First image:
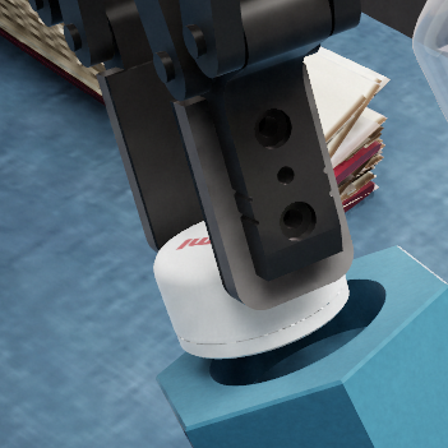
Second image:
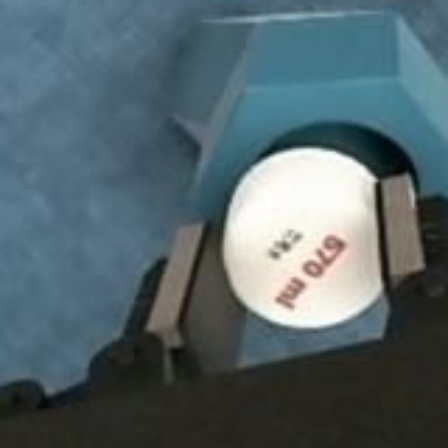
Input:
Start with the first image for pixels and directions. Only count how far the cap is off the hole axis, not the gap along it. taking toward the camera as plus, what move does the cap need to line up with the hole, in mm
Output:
+5.0 mm

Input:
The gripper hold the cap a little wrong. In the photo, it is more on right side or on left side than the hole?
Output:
Left side

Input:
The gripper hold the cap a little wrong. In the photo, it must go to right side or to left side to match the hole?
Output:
Right side

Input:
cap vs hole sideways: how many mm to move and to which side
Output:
4.2 mm, right

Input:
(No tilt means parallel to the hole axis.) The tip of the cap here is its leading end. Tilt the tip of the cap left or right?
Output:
Right

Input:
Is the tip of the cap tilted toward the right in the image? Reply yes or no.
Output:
no

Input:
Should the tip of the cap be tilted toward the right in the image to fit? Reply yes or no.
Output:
yes
